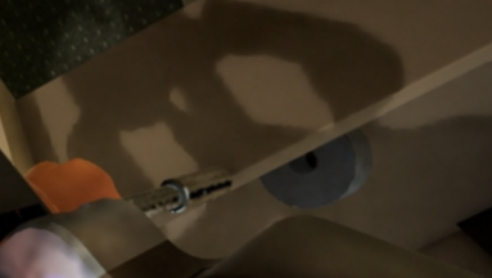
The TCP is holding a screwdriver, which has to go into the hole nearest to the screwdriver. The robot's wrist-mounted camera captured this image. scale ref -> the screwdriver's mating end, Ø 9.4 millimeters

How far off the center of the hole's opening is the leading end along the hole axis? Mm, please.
Unclear from nearly end-on: probably 84 to 115 mm. A look from the side would help.
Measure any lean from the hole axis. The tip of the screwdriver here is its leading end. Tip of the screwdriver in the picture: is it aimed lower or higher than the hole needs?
higher
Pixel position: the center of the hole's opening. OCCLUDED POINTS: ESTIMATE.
[302, 161]
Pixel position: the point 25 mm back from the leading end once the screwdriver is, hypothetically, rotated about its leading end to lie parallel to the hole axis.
[199, 183]
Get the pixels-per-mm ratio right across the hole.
2.3
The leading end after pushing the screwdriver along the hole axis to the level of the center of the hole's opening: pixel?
[305, 160]
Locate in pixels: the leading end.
[229, 176]
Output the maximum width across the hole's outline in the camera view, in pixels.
29
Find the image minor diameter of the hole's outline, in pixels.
26
